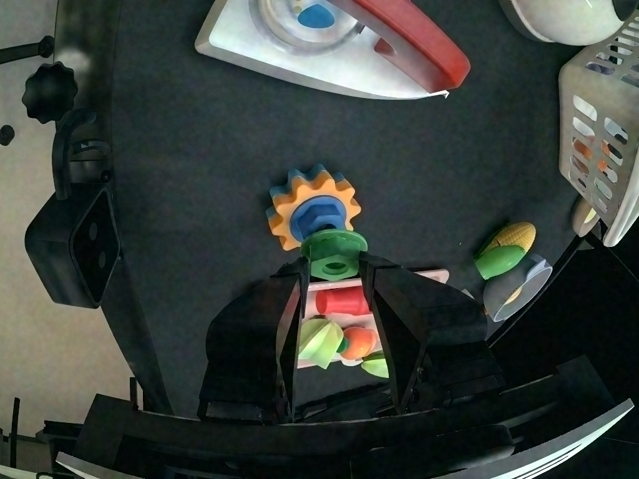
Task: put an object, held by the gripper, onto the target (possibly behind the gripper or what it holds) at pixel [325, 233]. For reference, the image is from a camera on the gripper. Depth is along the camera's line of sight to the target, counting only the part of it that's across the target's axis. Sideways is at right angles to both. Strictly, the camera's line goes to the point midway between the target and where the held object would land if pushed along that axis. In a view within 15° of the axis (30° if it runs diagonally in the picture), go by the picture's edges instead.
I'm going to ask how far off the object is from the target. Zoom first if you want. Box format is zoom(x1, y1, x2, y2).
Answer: zoom(290, 200, 390, 300)
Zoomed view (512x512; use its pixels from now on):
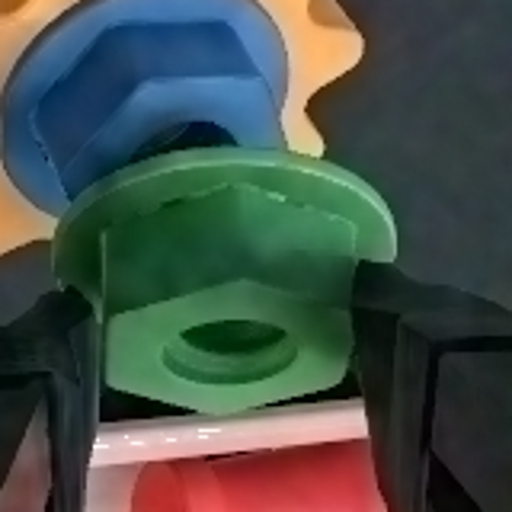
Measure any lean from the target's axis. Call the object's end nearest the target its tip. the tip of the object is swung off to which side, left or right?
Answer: right
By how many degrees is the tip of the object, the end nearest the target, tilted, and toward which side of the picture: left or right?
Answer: 21° to the right
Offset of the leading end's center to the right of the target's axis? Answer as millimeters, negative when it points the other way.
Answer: 0.2
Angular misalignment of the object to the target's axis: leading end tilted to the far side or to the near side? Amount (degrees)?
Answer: 6 deg to the near side
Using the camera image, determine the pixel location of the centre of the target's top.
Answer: [181, 171]
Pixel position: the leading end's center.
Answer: [223, 244]
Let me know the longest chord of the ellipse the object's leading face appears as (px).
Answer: 343
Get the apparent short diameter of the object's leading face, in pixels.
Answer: 186
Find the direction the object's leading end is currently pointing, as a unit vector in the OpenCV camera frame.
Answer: [-0.02, -0.82, 0.56]
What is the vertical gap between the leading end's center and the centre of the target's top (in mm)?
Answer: 12.1
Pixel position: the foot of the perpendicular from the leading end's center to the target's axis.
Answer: [223, 247]
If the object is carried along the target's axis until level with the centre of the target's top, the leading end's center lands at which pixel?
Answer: [181, 168]
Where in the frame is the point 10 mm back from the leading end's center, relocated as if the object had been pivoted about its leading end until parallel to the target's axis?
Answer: [260, 313]
